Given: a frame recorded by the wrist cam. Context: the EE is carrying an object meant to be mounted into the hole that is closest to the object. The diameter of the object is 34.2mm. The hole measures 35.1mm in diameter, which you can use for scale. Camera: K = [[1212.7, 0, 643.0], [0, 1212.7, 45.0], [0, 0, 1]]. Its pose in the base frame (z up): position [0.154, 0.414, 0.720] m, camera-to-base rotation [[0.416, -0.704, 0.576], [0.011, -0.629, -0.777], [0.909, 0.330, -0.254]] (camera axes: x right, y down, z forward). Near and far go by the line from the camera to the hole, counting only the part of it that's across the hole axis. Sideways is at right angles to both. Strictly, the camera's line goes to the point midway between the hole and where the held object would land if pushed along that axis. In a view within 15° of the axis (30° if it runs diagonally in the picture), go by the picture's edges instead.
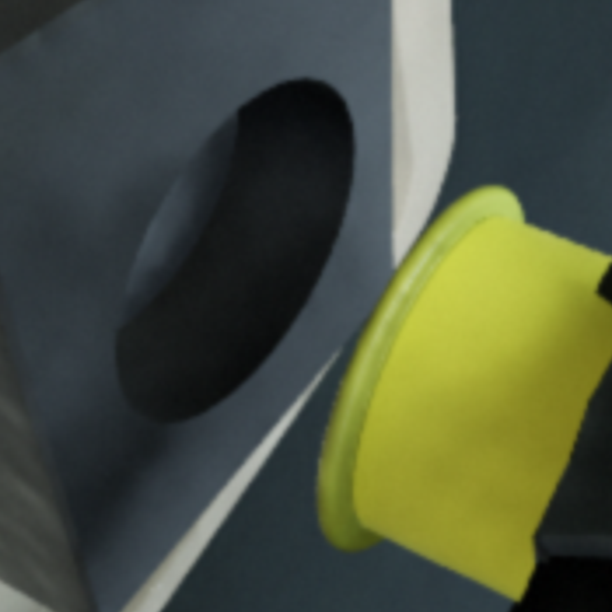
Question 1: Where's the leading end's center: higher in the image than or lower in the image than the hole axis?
Lower
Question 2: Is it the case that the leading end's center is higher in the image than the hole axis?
No
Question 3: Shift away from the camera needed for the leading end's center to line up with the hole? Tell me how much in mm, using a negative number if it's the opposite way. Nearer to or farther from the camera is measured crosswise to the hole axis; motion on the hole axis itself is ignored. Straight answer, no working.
0
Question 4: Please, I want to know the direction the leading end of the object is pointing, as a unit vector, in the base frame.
[-0.01, -0.02, -1.00]
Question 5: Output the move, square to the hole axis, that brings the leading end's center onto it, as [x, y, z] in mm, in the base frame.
[2.6, 0.5, 0.0]
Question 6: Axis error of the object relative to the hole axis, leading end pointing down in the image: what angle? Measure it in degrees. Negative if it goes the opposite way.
1
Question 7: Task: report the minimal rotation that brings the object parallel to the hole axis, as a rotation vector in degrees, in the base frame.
[1, -1, 0]
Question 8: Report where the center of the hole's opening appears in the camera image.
(250, 248)
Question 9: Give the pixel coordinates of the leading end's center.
(424, 359)
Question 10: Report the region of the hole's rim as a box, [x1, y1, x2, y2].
[116, 78, 355, 423]
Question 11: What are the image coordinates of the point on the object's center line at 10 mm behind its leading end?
(521, 401)
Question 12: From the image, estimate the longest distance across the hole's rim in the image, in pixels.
382 px
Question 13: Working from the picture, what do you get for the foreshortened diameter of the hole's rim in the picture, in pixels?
174 px
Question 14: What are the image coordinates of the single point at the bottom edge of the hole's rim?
(157, 423)
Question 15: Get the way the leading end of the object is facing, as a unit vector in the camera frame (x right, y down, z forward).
[-0.91, -0.31, 0.26]
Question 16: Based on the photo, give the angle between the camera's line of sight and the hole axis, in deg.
62°
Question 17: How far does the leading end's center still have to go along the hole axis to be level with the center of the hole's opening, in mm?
21 mm
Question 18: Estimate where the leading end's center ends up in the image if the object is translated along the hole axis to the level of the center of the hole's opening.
(234, 273)
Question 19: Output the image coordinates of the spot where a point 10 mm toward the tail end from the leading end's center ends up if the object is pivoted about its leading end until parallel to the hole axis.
(521, 404)
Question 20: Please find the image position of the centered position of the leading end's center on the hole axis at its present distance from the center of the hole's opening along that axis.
(438, 333)
